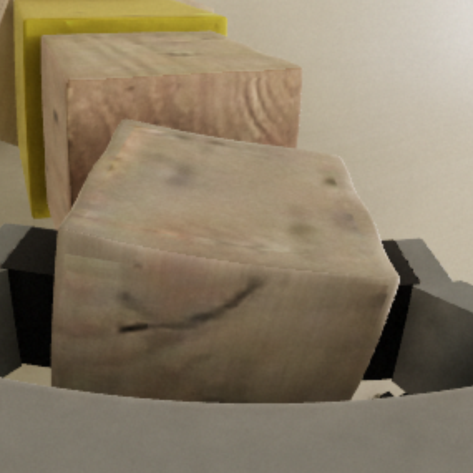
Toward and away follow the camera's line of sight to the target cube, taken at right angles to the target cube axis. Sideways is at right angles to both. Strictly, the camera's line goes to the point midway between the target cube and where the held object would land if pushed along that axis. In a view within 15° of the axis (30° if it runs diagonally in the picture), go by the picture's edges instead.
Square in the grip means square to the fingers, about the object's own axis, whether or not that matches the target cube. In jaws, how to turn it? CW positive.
-8°
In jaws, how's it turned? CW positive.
+8°
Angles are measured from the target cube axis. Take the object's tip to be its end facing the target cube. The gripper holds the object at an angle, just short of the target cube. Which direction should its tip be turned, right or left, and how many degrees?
Left, 20 degrees
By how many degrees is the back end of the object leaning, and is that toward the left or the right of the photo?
20°, toward the left.
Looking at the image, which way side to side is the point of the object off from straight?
Right
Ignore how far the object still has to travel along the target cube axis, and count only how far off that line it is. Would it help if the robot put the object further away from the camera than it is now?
No
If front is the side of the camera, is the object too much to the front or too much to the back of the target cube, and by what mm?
Too much to the back, 3 mm.
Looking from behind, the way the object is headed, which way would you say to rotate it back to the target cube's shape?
Counterclockwise.
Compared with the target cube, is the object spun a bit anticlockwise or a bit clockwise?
clockwise
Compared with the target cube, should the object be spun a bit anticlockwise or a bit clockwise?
anticlockwise
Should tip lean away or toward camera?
toward
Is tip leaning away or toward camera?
away
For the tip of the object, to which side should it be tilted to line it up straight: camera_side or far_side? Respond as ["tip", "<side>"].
["tip", "camera_side"]
